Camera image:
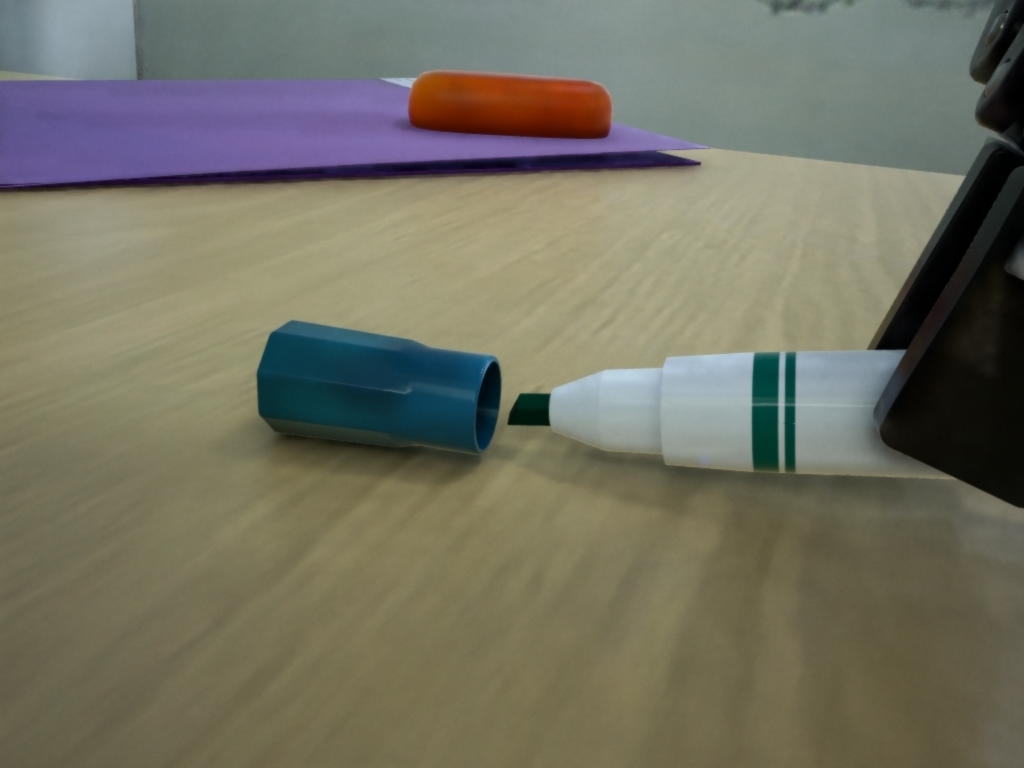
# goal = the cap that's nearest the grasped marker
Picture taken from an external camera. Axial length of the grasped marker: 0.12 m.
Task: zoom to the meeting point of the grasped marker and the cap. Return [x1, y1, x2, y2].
[430, 300, 660, 530]
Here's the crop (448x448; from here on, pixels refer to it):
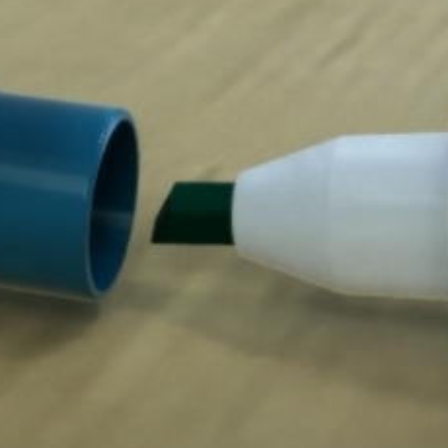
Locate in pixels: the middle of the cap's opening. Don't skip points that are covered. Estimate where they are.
(113, 205)
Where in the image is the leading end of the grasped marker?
(149, 219)
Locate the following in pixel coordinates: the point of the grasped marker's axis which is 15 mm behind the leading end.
(338, 221)
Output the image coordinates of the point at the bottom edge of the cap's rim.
(101, 292)
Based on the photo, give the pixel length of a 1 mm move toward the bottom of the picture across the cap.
13.4
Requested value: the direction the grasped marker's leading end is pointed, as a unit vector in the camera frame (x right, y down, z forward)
[-0.96, 0.00, 0.26]
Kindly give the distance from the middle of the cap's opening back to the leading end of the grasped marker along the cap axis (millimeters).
1
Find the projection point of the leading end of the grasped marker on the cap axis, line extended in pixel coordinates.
(125, 207)
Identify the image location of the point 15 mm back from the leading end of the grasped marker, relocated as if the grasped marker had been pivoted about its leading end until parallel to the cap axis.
(337, 246)
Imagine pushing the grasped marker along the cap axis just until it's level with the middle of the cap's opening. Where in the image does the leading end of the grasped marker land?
(137, 218)
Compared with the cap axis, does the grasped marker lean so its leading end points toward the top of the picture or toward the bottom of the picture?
down
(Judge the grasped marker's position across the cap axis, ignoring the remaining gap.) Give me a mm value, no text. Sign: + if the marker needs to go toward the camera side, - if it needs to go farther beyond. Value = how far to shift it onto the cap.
8
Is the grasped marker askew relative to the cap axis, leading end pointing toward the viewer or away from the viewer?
away
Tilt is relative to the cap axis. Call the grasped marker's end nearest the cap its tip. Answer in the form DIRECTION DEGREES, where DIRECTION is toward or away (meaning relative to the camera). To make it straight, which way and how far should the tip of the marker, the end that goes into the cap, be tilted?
toward 2
